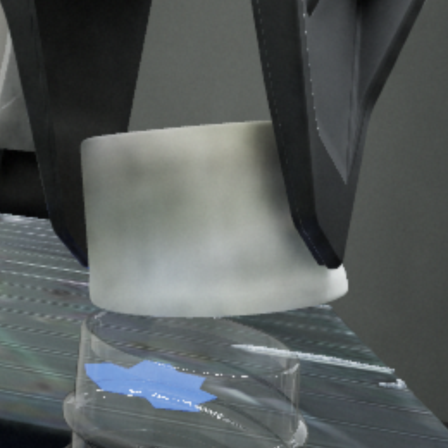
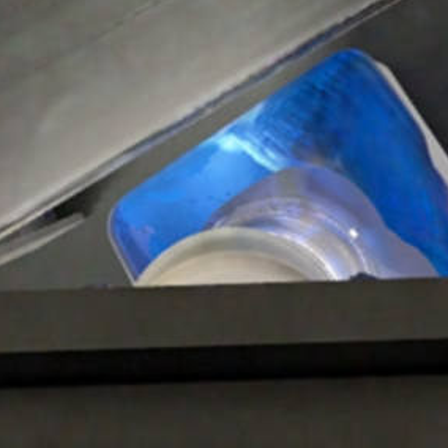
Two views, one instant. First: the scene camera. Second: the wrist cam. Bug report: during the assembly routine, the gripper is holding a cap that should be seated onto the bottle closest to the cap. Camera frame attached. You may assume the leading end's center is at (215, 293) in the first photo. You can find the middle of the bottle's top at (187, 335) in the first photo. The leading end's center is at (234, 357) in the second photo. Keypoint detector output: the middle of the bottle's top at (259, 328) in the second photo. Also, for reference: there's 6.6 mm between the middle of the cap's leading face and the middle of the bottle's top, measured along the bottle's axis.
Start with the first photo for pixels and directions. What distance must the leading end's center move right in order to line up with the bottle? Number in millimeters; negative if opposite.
-4.0
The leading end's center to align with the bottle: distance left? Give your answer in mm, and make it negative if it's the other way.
4.0
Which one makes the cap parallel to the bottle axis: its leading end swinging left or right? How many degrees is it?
11 degrees left
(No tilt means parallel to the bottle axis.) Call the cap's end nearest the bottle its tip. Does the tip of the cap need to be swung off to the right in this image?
No.
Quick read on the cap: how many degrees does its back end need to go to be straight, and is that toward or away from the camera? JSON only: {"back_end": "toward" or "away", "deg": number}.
{"back_end": "toward", "deg": 3}
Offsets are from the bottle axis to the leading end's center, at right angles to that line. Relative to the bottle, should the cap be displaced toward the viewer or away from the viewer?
Toward the viewer
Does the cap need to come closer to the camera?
Yes.
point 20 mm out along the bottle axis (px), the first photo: (193, 203)
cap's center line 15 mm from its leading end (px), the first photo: (199, 194)
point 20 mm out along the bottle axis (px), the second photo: (237, 361)
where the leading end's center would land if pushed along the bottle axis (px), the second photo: (241, 346)
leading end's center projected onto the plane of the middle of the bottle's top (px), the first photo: (213, 337)
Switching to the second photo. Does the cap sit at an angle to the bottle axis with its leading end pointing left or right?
left
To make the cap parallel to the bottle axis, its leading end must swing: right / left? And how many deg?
12 degrees right
